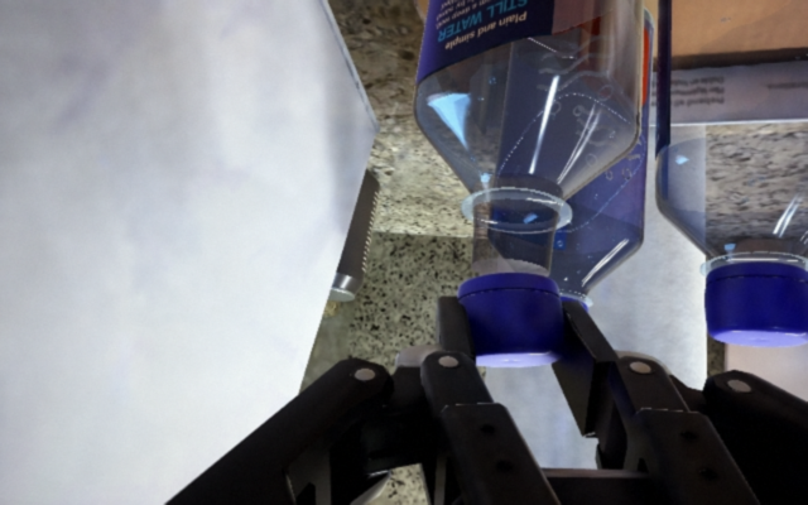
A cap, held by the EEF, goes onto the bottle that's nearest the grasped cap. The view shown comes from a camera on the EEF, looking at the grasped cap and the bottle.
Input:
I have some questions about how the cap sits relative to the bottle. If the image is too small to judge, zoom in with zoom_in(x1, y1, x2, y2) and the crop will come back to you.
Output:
zoom_in(430, 240, 590, 400)
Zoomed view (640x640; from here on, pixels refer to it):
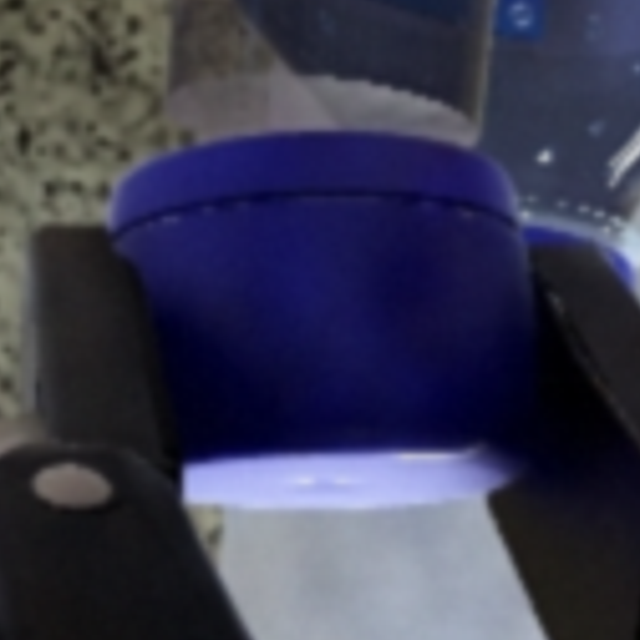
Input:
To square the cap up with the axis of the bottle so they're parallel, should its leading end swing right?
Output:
yes
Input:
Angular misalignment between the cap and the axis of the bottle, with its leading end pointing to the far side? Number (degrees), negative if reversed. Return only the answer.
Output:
1
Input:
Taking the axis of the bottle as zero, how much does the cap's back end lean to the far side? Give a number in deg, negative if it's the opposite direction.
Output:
-1
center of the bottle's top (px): x=319, y=124
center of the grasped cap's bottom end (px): x=307, y=186
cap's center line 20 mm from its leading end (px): x=321, y=457
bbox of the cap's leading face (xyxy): [107, 127, 511, 236]
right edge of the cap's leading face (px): x=512, y=181
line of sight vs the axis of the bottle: 74°
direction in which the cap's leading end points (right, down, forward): [0.01, -0.94, 0.33]
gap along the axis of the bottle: 4.4 mm
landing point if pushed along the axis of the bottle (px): x=313, y=129
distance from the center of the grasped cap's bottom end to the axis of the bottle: 1.6 mm
